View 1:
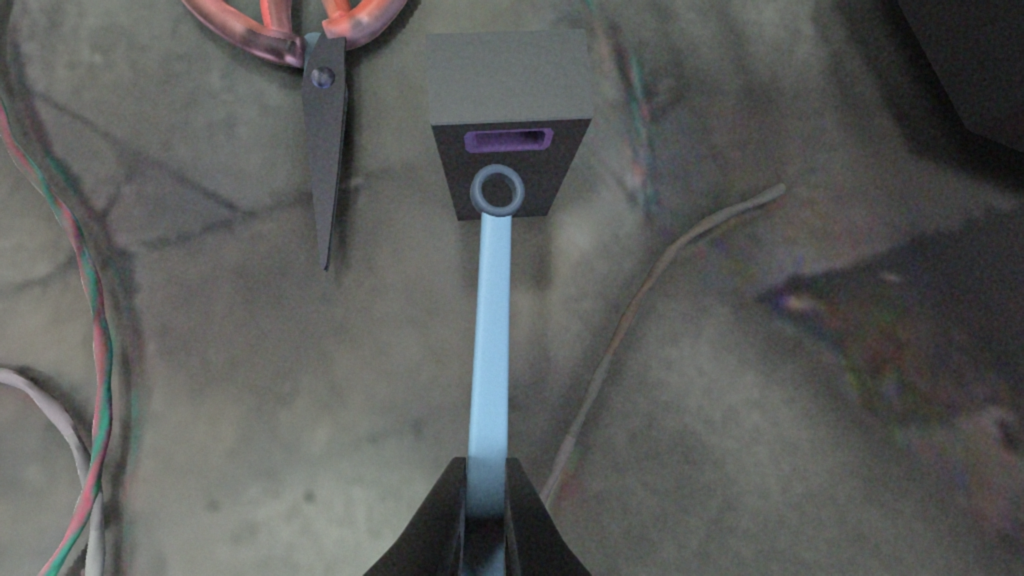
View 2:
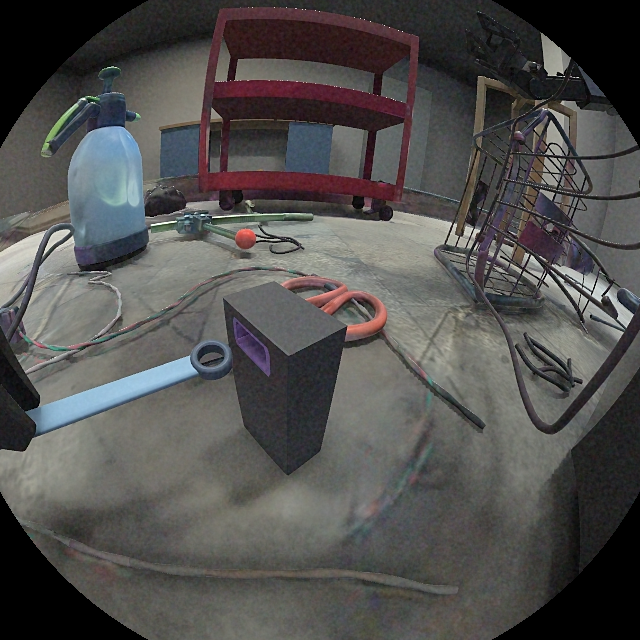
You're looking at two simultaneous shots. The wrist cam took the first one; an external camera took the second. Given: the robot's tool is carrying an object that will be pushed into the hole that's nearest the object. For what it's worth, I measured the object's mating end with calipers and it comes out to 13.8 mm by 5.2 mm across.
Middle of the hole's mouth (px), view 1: [508, 141]
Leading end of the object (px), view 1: [498, 166]
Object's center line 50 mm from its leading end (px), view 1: [490, 362]
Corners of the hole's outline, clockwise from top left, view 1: [471, 133], [546, 130], [541, 148], [473, 151]
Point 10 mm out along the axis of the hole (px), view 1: [511, 178]
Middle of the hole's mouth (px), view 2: [250, 345]
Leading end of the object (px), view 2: [231, 352]
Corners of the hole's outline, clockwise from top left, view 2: [235, 320], [265, 349], [266, 372], [237, 343]
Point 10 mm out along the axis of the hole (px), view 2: [222, 357]
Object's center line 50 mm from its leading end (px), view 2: [91, 402]
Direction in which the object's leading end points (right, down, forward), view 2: [0.78, -0.28, 0.56]
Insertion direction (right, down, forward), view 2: [0.71, -0.32, 0.63]
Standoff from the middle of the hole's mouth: 0.58 cm
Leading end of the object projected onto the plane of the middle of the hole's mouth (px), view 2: [246, 345]
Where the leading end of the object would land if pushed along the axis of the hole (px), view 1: [496, 145]
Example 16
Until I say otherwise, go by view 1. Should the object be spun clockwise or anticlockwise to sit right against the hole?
anticlockwise
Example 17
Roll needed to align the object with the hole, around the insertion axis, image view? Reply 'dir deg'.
ccw 11
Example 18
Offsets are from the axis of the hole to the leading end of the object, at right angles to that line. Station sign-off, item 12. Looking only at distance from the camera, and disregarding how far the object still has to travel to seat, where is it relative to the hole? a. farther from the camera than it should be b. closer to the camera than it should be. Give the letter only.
a
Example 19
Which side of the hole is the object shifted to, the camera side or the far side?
The far side, 1.9 mm.
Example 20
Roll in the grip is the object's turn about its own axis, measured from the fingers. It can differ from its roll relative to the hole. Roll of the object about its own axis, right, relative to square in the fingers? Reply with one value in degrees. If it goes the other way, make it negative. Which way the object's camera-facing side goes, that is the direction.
11
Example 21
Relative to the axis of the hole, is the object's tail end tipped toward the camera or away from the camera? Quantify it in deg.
0 degrees
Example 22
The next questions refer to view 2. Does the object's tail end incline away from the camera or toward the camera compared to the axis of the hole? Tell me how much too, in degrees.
Away, 5 degrees
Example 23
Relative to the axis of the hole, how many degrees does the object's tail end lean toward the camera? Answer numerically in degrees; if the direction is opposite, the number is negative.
-5
